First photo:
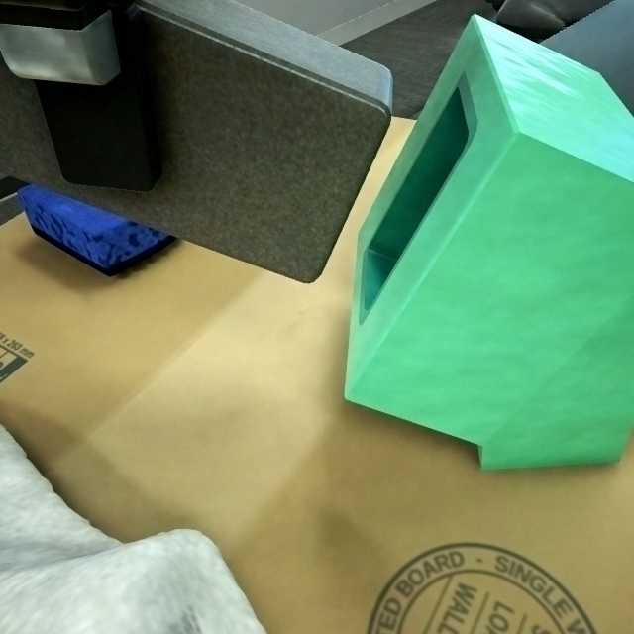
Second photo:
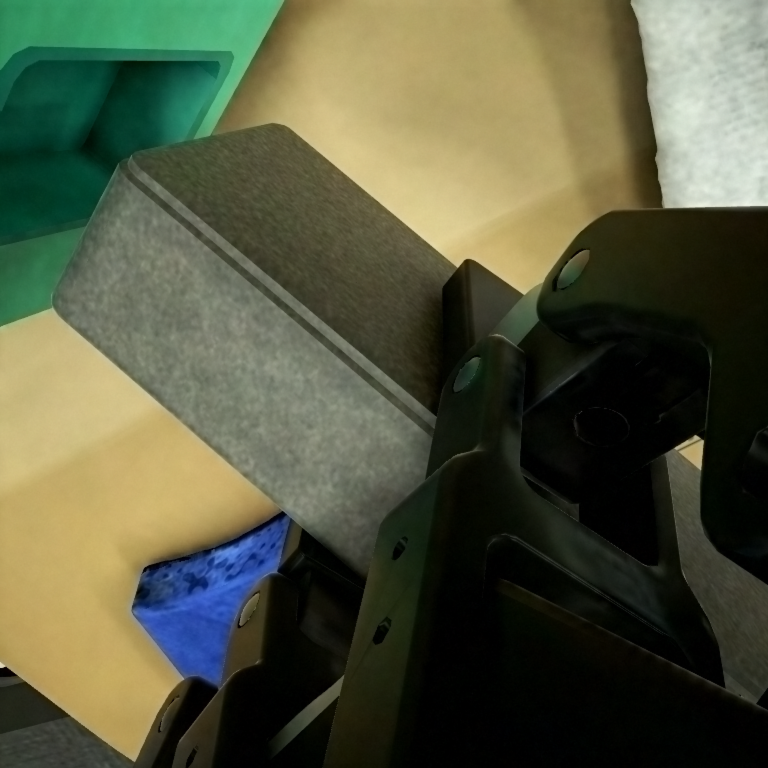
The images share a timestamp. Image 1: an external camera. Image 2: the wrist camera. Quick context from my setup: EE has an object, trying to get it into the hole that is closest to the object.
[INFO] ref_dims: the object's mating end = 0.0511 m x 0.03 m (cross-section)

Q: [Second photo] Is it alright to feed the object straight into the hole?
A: Yes. It's lined up and straight, so guide it straight in.
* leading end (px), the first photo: (355, 184)
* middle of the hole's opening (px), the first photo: (408, 204)
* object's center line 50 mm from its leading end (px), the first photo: (164, 109)
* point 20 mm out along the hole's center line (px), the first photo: (337, 175)
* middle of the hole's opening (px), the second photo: (100, 146)
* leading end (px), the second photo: (169, 201)
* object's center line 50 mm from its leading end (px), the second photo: (402, 394)
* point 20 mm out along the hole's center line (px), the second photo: (191, 221)
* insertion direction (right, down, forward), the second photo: [-0.77, -0.63, 0.06]
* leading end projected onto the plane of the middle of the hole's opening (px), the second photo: (101, 145)
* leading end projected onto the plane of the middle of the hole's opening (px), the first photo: (408, 205)
